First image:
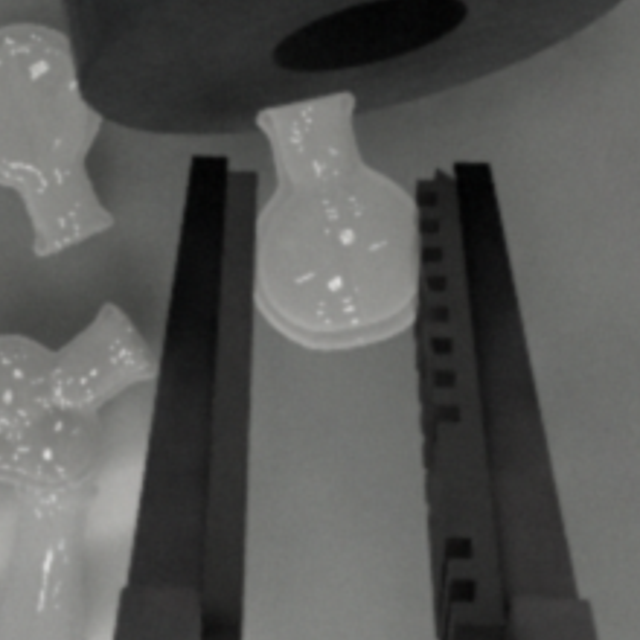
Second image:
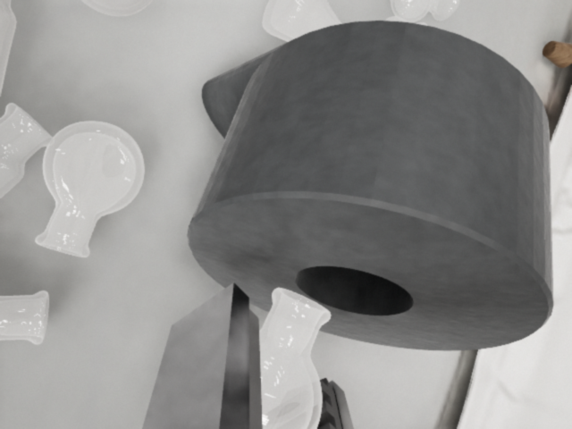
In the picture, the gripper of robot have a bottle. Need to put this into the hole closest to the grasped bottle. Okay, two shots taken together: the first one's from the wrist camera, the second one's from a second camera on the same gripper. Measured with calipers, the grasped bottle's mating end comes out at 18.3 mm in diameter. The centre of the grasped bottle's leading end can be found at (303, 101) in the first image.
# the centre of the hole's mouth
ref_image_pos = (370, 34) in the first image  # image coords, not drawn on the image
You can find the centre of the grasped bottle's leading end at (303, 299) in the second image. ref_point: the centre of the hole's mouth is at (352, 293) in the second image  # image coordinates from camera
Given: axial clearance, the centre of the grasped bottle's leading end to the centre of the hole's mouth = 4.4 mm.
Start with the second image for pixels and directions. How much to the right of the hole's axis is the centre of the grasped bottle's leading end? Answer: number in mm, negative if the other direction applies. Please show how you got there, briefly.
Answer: Leading end at (303, 299), hole at (352, 293)
Gap along the axis ≈ 4.4 mm
Pushed straight in, it lands at (309, 274)
Its miss has a component of 45.3 px to the left
Scale that way ≈ 6.06 px/mm
Offset = 45.3 / 6.06 = 7.5 mm
Final answer: -7.5

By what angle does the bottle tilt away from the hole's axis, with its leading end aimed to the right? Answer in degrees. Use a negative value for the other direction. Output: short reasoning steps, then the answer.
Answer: Leading end at (303, 299)
10 mm back along its center line: (277, 359)
If it were straight, that would be at (287, 362)
The difference has a component of 11.6 px to the left
At about 6.61 px/mm, that's 11.6 / 6.61 = 1.8 mm
Its rear end leans asin(1.8 / 10) = 10° that way, so its leading end points to the right
Final answer: 10

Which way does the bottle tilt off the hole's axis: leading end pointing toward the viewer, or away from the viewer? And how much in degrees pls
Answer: Toward, 11°

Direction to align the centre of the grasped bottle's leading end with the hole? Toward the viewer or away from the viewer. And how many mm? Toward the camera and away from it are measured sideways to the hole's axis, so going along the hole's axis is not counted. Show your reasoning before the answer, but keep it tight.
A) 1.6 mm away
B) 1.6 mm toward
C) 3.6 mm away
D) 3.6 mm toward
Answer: The second image: leading end at (303, 299), hole at (352, 293)
The first image: leading end at (303, 101), hole at (370, 34)
Let g be the gap along the axis, d the offset away from the second image's camera, and s the offset to the right in the second image
s ≈ -7.5 mm
In the second image it looks 2.7 mm out along the axis: 0.94 g + 0.35 d + 0.02 s = 2.7
In the first image it looks -8.2 mm across the axis (right is positive): 0.61 d + 0.8 s = -8.2
Solving: g = 4.4 mm, d = -3.6 mm
Final answer: C

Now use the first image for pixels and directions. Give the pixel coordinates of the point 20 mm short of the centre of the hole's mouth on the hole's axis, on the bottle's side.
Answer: (423, 228)

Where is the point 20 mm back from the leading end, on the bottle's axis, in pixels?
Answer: (349, 300)

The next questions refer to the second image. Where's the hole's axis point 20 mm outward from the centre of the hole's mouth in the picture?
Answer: (327, 418)

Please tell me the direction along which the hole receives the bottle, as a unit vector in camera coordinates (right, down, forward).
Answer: [0.25, -0.85, 0.47]

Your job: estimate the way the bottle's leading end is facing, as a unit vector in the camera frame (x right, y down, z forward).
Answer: [0.41, -0.87, 0.27]

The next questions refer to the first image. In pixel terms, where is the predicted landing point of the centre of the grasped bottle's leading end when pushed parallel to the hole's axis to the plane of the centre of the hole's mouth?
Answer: (292, 60)
